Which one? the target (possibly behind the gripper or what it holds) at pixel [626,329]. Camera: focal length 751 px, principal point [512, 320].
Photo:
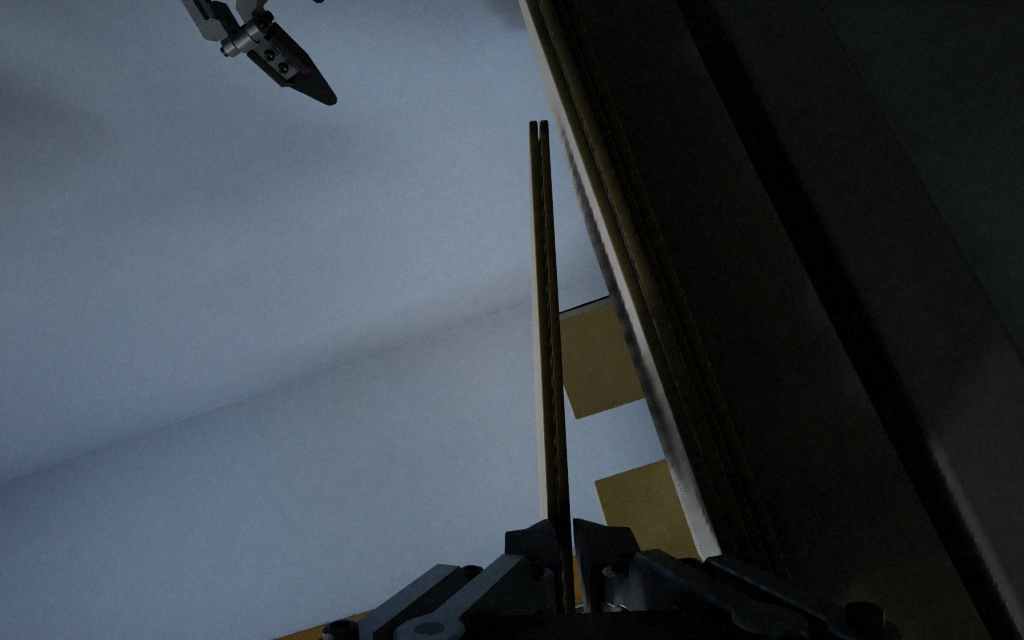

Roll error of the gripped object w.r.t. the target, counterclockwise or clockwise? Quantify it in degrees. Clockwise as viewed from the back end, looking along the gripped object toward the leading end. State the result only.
counterclockwise, 2°

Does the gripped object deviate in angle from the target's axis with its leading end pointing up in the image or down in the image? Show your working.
Leading end at [555, 428]
10 mm back along its center line: [532, 429]
If it were straight, that would be at [533, 435]
The difference has a component of 6.3 px up in the image
At about 2.31 px/mm, that's 6.3 / 2.31 = 2.7 mm
Its back end leans asin(2.7 / 10) = 16° that way, so its leading end points down in the image
Answer: down

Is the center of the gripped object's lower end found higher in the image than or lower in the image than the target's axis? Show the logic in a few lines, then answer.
Leading end at [555, 428], target at [626, 329]
Gap along the axis ≈ 43.0 mm
Pushed straight on, it lands at [649, 398]
Its miss has a component of 72.7 px down in the image
Scale that way ≈ 2.37 px/mm
Offset = 72.7 / 2.37 = 30.7 mm
Answer: lower

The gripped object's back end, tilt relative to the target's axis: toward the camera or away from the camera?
toward
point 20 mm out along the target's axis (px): [581, 344]
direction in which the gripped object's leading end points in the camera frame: [1.00, -0.04, -0.01]
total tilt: 18°
